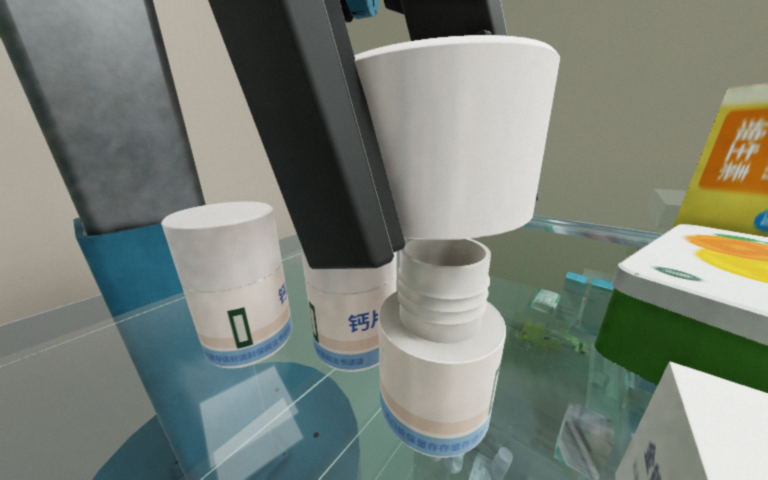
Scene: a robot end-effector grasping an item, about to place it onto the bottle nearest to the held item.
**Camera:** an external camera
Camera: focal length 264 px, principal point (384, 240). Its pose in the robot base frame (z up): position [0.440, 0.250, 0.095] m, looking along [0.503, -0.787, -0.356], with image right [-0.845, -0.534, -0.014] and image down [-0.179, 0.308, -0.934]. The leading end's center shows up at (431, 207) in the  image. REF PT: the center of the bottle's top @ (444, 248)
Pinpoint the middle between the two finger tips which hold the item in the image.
(436, 227)

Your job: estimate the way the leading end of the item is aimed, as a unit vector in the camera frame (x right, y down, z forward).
[0.04, 0.93, 0.37]

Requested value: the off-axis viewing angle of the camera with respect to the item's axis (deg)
75°

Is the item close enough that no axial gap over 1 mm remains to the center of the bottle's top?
No

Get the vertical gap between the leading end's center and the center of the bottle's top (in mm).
16 mm

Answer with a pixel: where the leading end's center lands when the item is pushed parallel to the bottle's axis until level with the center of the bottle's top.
(428, 270)

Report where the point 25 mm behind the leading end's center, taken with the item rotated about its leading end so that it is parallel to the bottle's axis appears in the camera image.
(438, 81)

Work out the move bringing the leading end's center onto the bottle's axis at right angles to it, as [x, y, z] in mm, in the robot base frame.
[1.6, -15.3, 0.0]

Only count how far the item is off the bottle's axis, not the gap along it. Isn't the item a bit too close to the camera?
Yes

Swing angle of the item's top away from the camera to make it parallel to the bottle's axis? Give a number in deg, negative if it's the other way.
1

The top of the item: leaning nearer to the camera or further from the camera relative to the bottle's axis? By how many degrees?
Nearer, 1°

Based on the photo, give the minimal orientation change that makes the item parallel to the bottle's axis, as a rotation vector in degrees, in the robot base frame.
[1, -1, 0]

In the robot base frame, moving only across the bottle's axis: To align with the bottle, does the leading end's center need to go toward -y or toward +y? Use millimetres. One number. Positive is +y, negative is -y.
-15
